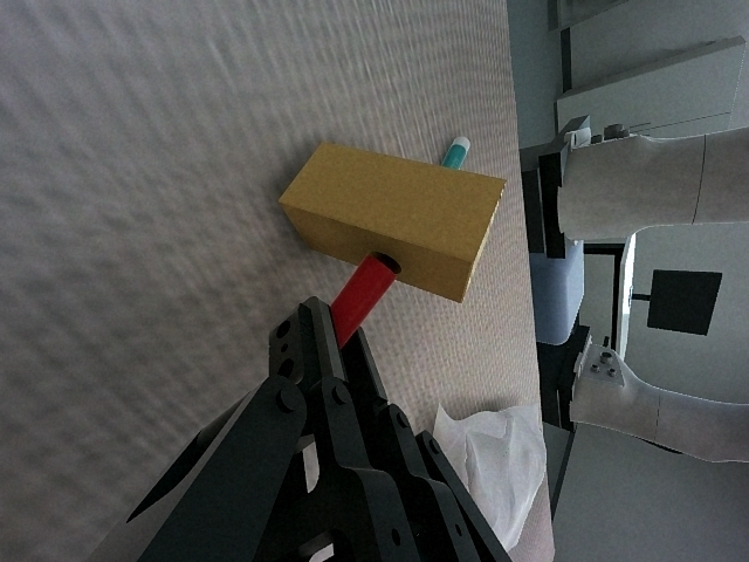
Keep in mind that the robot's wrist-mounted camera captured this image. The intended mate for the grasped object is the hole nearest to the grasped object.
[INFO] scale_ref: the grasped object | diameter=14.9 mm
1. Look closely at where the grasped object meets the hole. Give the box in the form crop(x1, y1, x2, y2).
crop(280, 200, 450, 370)
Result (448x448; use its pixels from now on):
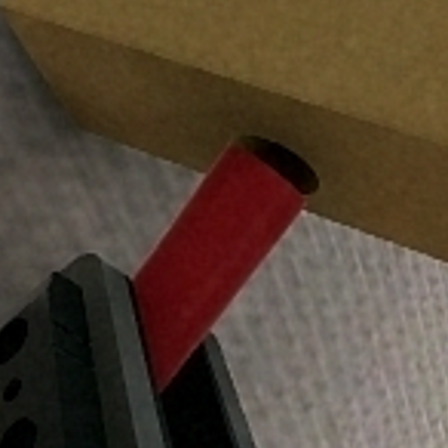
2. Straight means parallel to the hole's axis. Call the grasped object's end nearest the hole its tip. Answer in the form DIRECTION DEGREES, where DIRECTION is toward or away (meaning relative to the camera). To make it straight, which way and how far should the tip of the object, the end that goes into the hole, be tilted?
away 14
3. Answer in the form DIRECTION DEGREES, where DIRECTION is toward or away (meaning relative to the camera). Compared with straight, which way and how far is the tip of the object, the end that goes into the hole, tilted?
toward 14
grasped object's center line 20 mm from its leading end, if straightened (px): [207, 288]
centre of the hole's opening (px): [273, 165]
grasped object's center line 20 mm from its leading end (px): [188, 281]
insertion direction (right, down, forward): [0.44, -0.83, 0.34]
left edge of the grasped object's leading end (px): [227, 145]
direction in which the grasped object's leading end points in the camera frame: [0.59, -0.80, 0.11]
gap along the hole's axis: 0.0051 m
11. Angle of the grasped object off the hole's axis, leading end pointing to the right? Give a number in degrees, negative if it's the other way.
9
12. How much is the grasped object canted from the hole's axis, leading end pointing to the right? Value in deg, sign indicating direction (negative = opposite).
9
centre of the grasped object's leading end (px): [266, 175]
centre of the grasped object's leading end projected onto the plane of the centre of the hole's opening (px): [281, 147]
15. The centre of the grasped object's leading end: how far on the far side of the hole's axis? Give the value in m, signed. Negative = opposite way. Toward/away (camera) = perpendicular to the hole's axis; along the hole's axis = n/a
-0.0074
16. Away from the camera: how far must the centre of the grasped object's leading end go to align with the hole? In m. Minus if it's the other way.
0.0074
